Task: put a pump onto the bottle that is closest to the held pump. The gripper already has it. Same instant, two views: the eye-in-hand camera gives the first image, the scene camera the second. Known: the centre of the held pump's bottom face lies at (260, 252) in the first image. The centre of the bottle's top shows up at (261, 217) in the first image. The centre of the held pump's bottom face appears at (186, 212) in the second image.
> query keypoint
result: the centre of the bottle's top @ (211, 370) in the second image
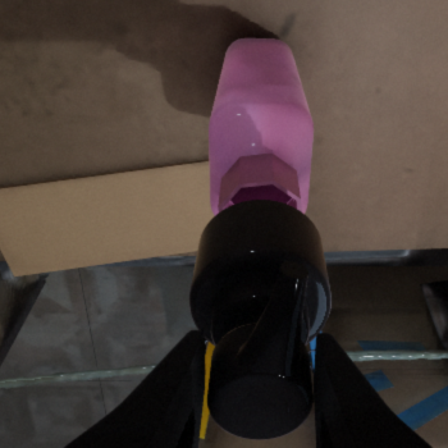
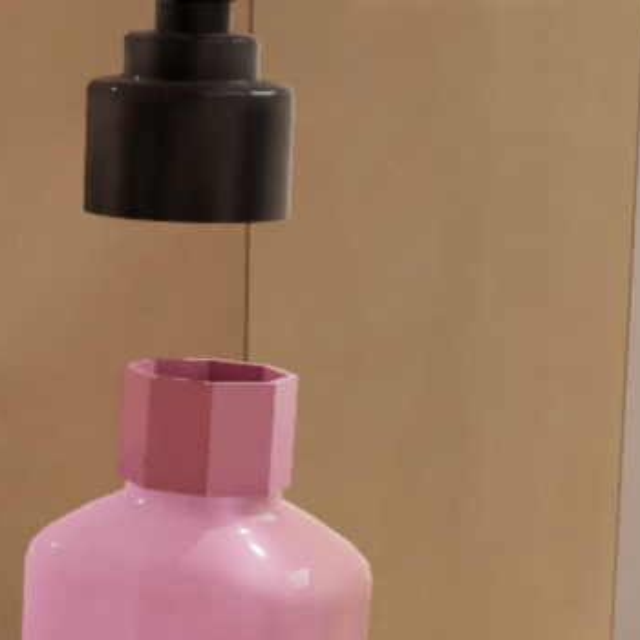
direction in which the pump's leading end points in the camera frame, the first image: [-0.02, -0.42, 0.91]
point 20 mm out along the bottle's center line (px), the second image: (218, 254)
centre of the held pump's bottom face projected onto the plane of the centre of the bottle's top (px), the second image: (176, 366)
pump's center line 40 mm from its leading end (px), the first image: (260, 369)
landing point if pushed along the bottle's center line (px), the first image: (260, 201)
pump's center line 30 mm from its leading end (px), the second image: (192, 35)
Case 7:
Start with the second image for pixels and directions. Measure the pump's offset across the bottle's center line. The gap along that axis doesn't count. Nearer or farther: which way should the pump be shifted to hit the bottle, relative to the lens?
Nearer
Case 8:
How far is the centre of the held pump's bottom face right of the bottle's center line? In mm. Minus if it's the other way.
-5.9
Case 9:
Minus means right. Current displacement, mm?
5.9 mm
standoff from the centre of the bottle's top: 26.6 mm
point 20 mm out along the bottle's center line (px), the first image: (261, 256)
